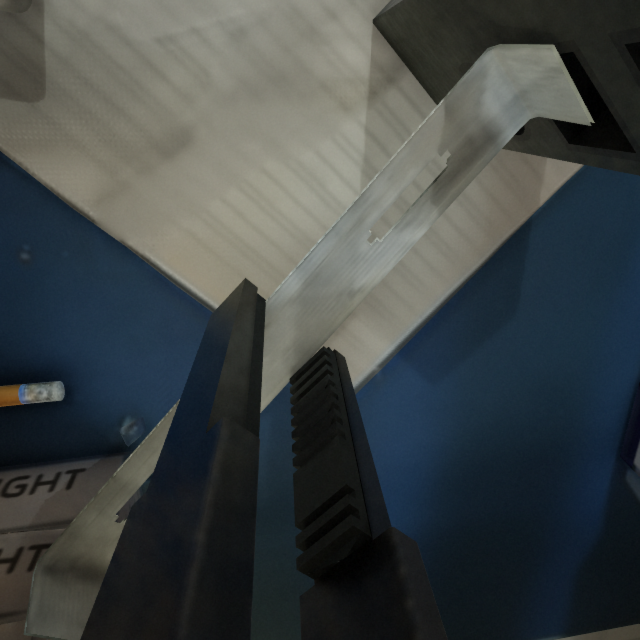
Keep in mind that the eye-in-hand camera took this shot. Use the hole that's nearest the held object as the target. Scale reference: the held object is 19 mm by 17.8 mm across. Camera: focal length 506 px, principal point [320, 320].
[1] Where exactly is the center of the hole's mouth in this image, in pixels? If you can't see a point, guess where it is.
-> [570, 104]

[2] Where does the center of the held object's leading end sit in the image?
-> [541, 82]

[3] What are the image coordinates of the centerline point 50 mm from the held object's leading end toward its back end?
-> [370, 271]

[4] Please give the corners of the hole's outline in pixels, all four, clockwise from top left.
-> [512, 60], [573, 51], [636, 153], [568, 143]

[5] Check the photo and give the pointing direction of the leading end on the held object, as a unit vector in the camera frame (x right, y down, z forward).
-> [0.66, -0.74, -0.14]

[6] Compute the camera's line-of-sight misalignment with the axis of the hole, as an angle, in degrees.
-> 68 degrees

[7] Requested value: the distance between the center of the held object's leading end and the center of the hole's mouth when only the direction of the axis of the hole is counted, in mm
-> 2 mm

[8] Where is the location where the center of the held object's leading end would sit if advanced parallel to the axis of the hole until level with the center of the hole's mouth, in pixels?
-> [549, 75]

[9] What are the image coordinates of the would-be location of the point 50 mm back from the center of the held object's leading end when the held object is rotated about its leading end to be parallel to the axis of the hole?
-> [358, 258]

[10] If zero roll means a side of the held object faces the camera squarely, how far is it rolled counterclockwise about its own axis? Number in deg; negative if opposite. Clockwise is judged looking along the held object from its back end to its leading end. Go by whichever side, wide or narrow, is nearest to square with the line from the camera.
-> -34

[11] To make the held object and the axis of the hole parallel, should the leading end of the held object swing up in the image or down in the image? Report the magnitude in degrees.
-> Down, 4 degrees

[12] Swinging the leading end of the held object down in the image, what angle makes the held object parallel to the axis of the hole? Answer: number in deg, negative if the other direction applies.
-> 4

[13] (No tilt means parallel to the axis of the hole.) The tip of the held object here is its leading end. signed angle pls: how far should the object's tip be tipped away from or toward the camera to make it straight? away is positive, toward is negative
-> -3°

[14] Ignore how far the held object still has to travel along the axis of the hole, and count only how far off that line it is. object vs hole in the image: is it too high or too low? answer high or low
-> high

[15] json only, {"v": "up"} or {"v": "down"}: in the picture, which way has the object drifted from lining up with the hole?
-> {"v": "up"}

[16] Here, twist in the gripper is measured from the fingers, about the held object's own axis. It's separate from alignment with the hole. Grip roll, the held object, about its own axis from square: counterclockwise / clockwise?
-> Clockwise

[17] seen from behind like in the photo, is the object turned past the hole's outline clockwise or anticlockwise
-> clockwise

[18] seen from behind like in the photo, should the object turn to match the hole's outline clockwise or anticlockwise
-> anticlockwise

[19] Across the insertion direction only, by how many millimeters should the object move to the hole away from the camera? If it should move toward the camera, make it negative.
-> +2 mm

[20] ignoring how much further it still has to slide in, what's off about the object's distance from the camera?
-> it's too close
